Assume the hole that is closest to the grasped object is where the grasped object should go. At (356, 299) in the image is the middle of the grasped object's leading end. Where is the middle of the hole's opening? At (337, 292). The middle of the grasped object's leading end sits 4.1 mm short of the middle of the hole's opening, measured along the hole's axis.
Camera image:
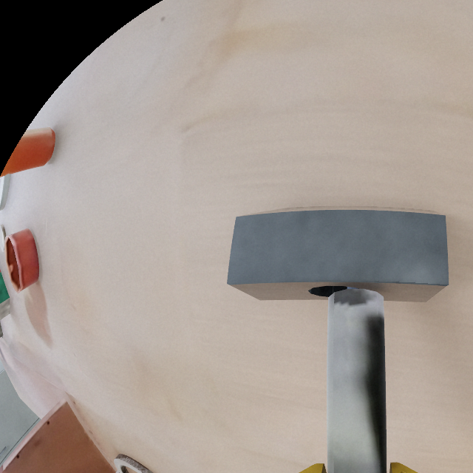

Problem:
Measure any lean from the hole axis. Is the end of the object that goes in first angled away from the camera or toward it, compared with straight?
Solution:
away

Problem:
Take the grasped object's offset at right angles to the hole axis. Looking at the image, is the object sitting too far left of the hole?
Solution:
No

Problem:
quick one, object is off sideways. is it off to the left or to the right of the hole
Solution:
to the right

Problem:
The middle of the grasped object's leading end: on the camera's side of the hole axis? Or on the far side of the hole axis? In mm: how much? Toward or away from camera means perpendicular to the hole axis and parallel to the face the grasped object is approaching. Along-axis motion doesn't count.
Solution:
Can't tell exactly from this view: somewhere between 12.0 mm to the camera's side and 2.0 mm to the camera's side. I'd look again from closer, or from another side.
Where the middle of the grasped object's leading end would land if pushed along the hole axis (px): (356, 290)
